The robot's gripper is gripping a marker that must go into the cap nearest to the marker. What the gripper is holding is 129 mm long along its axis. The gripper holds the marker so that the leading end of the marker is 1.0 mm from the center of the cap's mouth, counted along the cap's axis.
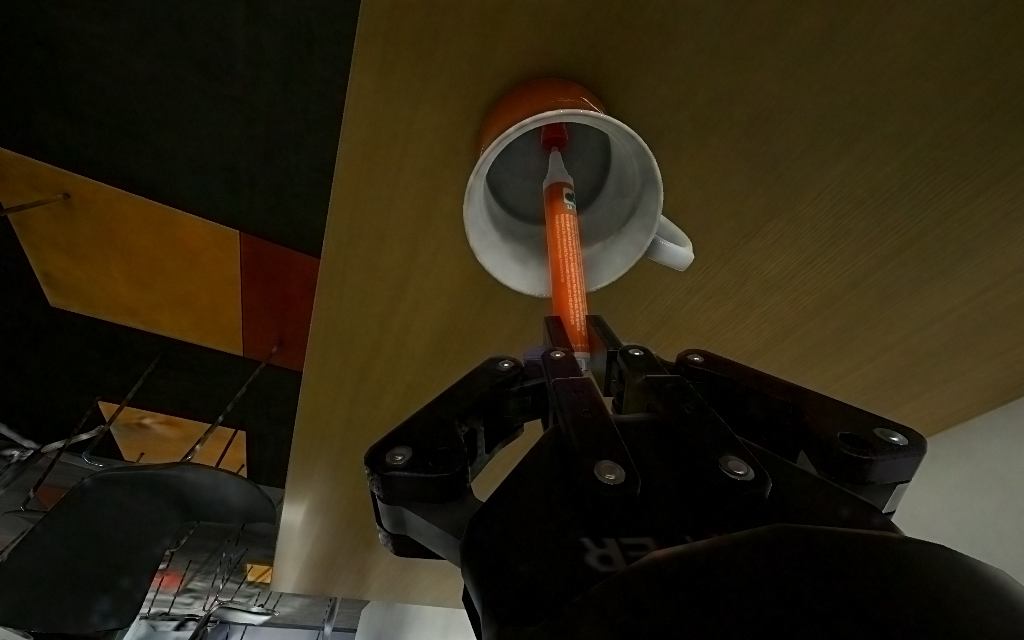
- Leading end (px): [554, 148]
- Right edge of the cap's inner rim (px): [565, 142]
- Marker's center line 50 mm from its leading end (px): [561, 222]
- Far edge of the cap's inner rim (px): [554, 150]
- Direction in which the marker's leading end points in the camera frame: [-0.04, -0.95, 0.32]
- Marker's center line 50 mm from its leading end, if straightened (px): [559, 230]
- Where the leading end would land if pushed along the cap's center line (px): [554, 146]

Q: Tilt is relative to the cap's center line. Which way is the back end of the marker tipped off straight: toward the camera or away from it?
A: The back end is tipped toward the camera.

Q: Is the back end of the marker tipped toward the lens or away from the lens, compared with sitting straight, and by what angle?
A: Toward the lens, 9.9°

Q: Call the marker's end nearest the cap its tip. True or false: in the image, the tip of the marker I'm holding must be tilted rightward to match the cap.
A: True

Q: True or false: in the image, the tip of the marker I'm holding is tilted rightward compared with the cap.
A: False

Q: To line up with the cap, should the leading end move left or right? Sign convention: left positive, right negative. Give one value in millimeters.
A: 0

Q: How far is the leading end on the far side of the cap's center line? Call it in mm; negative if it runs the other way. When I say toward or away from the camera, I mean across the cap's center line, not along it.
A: 2

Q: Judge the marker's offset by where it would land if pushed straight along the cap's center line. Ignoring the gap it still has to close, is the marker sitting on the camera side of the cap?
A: No
